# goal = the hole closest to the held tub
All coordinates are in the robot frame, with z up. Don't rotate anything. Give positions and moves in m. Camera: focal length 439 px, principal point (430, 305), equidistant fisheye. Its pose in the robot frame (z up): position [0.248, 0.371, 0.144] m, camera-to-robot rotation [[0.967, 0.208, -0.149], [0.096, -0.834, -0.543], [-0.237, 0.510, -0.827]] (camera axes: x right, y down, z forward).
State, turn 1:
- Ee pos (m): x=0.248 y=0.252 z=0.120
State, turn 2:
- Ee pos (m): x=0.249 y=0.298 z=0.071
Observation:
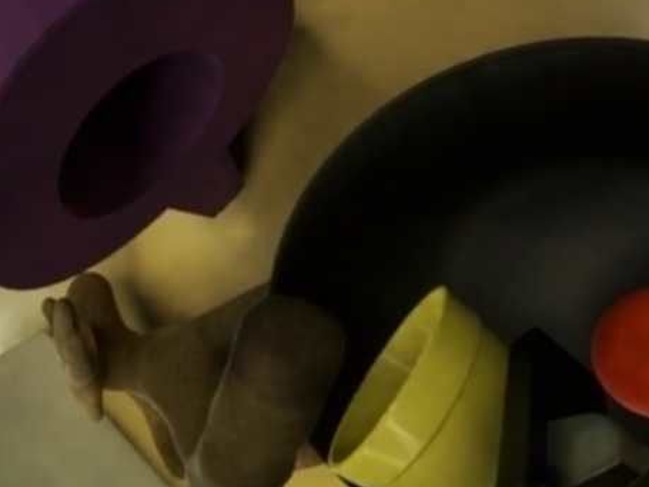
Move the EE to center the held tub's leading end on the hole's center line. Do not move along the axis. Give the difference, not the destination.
x=-0.001 y=-0.001 z=-0.002
